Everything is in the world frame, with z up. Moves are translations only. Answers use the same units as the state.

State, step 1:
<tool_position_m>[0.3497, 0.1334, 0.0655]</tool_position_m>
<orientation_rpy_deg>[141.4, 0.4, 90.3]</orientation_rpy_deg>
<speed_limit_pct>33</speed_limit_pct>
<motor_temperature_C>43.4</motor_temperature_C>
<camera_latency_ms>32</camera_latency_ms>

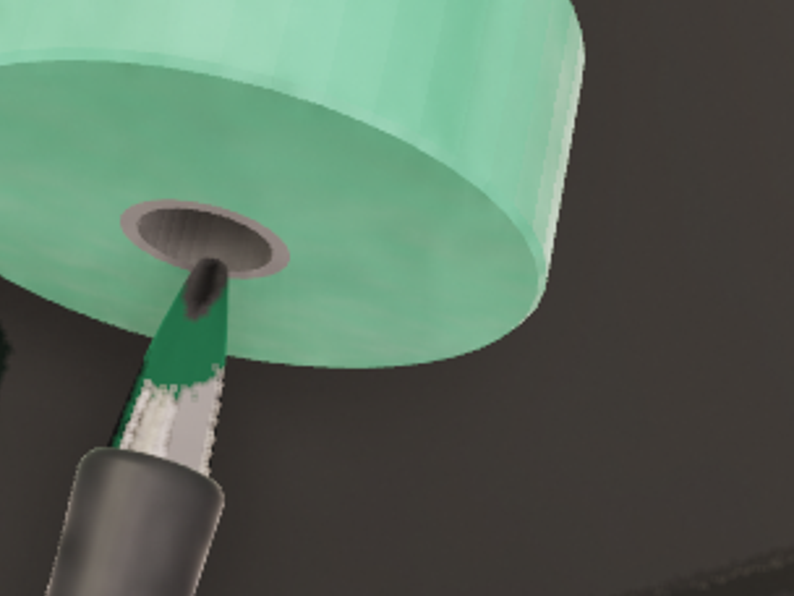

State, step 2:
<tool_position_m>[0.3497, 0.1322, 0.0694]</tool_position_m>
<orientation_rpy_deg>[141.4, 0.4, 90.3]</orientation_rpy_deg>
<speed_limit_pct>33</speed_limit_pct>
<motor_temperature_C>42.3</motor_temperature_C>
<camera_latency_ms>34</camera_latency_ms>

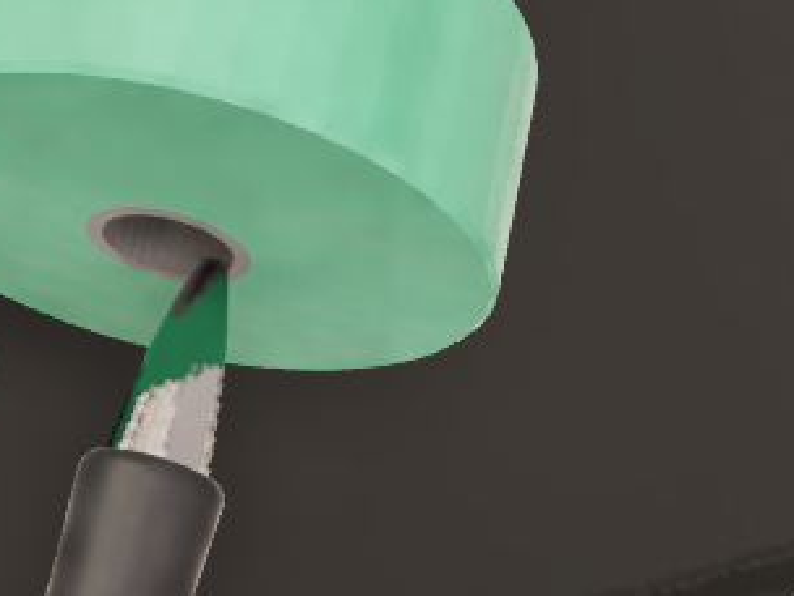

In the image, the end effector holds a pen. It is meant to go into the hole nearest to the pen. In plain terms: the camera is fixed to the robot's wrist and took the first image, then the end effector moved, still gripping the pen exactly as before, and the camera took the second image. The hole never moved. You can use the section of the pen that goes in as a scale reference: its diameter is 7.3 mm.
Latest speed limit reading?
33%
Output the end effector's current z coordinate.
0.0694 m
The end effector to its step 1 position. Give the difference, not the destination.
[0.0000, 0.0012, -0.0039]
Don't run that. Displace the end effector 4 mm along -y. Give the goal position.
[0.3497, 0.1282, 0.0694]
